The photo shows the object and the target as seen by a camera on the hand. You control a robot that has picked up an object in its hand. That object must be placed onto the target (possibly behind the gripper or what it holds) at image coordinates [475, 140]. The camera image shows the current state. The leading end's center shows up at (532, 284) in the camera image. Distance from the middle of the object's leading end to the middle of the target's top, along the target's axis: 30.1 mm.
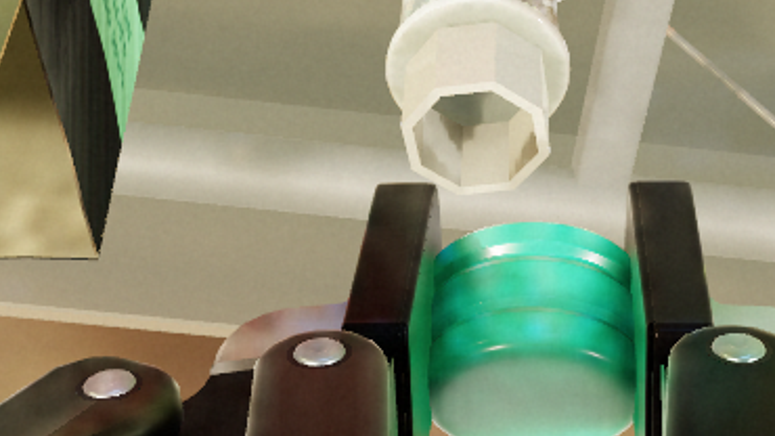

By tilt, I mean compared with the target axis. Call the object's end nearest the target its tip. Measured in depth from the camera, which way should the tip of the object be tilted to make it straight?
Away from the camera

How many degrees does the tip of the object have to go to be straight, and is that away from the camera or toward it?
10°, away from the camera

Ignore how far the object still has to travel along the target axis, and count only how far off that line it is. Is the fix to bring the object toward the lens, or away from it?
Away from the lens, 3.3 mm.

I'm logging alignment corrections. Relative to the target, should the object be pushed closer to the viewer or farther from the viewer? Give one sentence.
It should be pushed farther from the viewer.
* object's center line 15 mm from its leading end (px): (532, 395)
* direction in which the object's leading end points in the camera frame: [0.03, -0.80, 0.60]
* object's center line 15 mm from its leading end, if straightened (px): (533, 382)
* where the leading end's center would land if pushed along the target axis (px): (529, 121)
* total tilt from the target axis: 10 degrees
